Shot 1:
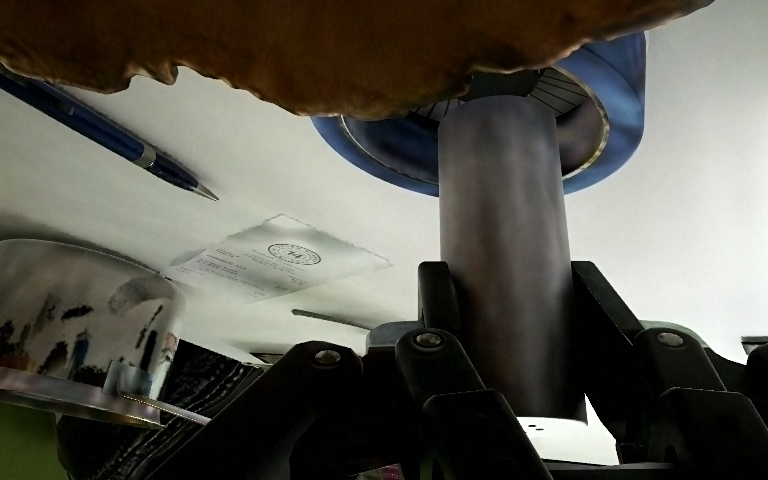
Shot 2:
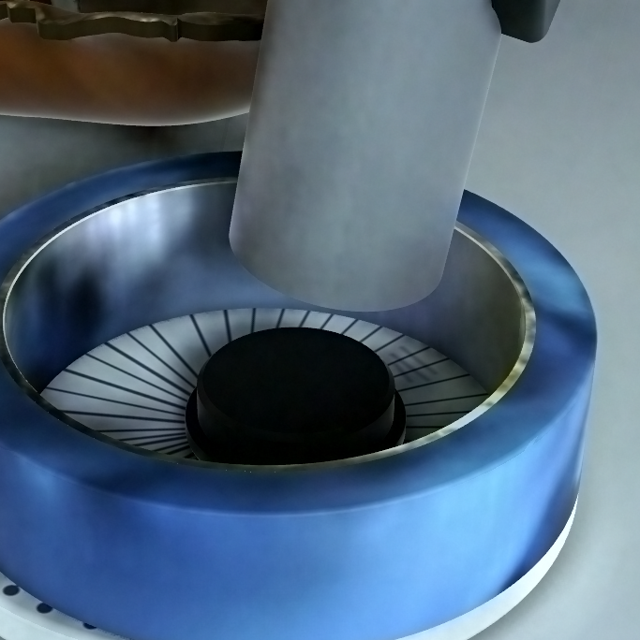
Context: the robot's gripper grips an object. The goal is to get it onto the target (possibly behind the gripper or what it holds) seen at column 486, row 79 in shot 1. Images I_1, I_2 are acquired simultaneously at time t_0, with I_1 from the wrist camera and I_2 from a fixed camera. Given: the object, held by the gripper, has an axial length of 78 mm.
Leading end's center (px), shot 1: (496, 130)
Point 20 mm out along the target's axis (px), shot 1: (478, 138)
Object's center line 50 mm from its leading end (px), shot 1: (507, 307)
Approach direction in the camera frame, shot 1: [0.16, -0.92, 0.37]
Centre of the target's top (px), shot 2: (296, 378)
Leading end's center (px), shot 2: (336, 249)
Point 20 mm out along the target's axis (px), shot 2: (297, 263)
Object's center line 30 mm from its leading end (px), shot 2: (375, 62)
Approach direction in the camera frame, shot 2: [-0.03, 0.80, 0.60]
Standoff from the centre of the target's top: 20 mm
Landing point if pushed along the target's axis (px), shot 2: (334, 363)
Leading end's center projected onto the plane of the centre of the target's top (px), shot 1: (503, 69)
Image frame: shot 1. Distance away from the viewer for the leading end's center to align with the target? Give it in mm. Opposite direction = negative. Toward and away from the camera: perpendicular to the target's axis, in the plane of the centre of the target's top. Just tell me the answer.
+5
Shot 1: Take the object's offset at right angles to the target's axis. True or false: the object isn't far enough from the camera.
True
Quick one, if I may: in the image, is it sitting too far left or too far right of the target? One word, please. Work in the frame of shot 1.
right
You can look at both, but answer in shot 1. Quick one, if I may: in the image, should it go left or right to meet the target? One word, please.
left
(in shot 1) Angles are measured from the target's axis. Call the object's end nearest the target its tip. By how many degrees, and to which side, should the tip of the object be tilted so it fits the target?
8.7° to the right
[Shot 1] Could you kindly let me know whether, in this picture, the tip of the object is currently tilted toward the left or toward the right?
The tip is tilted toward the left.
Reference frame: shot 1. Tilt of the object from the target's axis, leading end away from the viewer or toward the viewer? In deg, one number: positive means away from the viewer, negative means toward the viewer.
+1.4
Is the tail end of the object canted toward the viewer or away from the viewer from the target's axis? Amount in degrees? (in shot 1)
Toward, 1.4°
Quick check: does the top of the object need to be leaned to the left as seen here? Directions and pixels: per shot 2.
Yes.
